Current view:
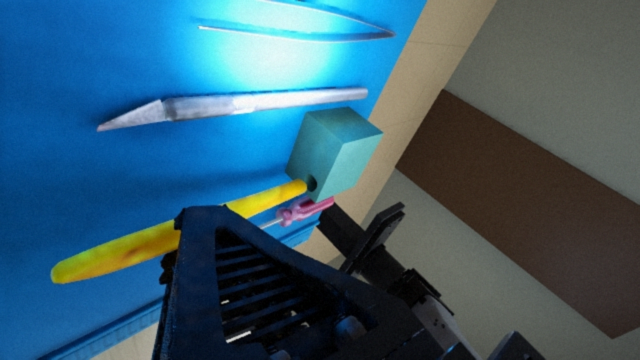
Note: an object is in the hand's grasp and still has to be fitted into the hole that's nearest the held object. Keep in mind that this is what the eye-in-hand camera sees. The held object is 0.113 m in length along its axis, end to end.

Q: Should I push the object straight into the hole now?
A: No. Tilt the object's rear end 11° away from the camera, pivoting on its leading end. Then slide it straight in.
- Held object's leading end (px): (302, 185)
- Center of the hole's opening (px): (310, 182)
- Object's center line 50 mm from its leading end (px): (235, 211)
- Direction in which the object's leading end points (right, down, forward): [0.54, -0.21, 0.82]
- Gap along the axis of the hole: 6.4 mm
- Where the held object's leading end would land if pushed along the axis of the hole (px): (310, 182)
